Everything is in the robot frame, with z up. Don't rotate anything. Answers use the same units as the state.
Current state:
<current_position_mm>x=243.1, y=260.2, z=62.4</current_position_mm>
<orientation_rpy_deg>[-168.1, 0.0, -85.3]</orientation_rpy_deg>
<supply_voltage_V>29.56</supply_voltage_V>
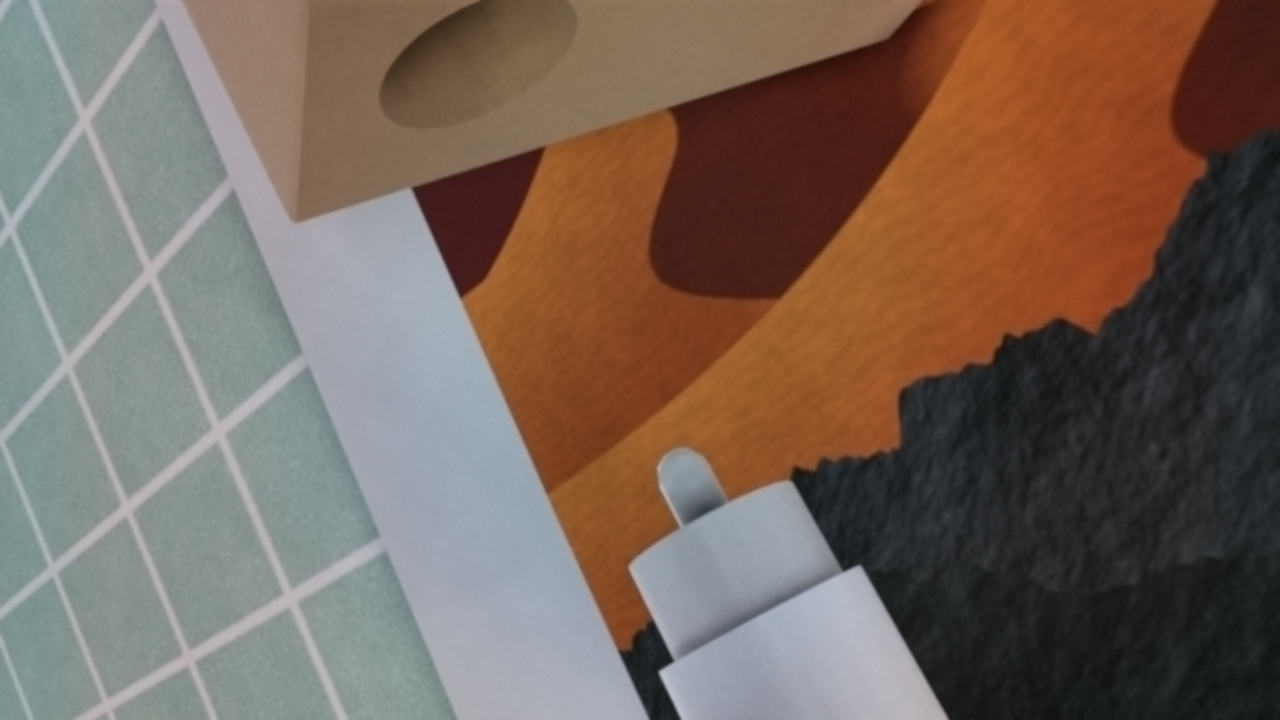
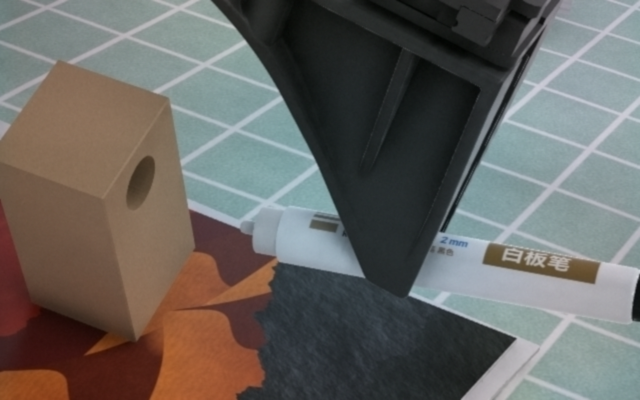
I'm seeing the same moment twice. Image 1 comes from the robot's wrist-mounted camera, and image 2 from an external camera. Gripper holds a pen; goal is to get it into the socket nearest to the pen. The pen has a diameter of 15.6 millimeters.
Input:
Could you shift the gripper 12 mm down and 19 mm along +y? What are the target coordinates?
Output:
x=243.1, y=279.2, z=50.4
